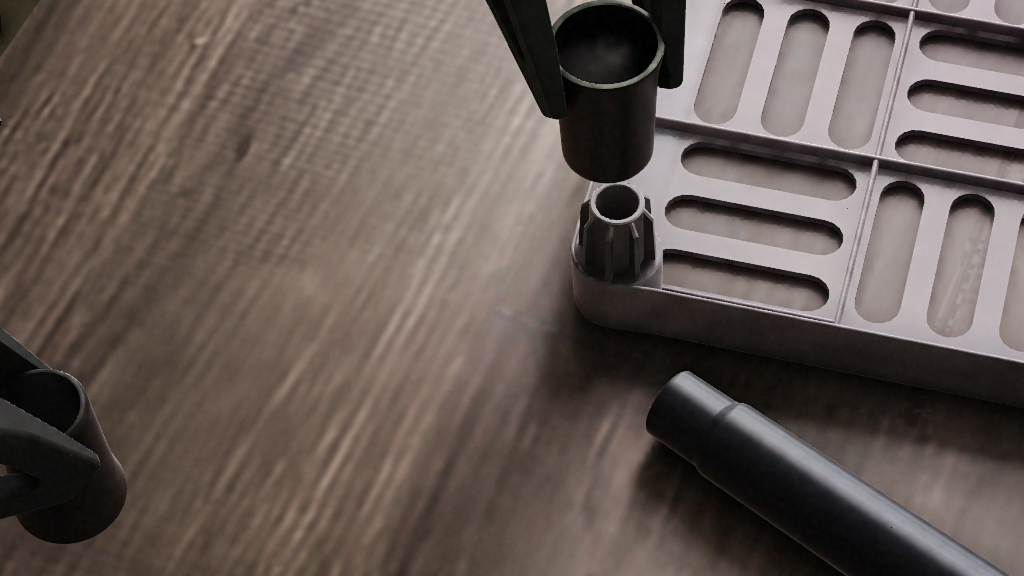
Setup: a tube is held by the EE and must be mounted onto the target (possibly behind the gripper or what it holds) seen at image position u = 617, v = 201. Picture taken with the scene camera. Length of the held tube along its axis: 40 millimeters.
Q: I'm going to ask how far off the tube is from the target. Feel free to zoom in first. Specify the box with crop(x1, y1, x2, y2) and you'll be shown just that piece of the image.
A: crop(420, 0, 820, 400)
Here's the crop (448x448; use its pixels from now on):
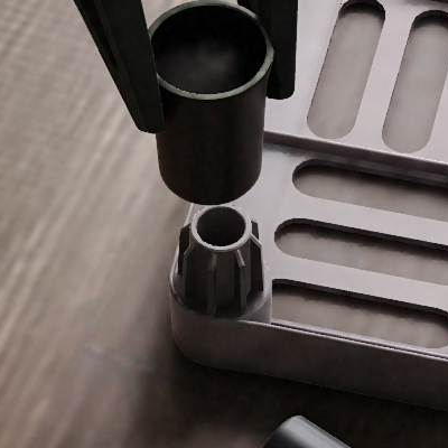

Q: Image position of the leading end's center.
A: [210, 168]

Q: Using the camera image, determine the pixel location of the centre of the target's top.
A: [221, 226]

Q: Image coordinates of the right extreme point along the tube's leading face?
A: [261, 167]

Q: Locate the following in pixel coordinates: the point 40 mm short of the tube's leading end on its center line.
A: [207, 48]

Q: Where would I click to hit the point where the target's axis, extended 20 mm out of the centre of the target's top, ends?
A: [221, 170]

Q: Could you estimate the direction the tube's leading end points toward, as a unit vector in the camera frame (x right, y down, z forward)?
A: [0.04, 0.58, 0.81]

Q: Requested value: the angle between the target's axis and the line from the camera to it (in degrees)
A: 38°

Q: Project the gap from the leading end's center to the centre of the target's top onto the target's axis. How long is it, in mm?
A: 30.3 mm

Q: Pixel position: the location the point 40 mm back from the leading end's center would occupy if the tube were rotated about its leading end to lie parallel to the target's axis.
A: [209, 46]

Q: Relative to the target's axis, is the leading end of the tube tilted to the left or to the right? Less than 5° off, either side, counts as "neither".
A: neither

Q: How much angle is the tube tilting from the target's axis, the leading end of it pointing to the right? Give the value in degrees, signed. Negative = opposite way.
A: +1

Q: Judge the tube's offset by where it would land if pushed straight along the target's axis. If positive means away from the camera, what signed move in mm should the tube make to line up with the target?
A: +7.8 mm

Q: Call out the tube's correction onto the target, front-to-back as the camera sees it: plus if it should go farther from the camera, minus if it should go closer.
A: +7.8 mm

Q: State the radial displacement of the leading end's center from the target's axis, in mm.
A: 8.1 mm
